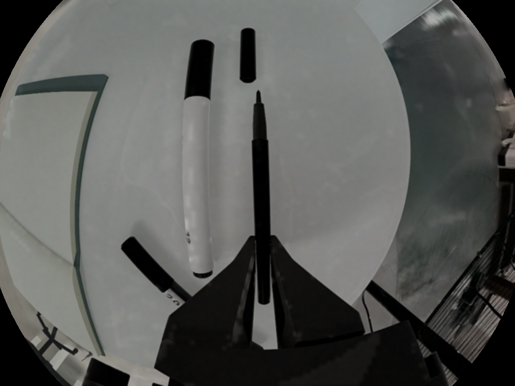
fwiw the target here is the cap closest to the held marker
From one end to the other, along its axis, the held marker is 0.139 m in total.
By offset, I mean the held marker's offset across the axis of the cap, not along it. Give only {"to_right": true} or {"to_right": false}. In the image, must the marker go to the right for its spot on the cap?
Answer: {"to_right": false}
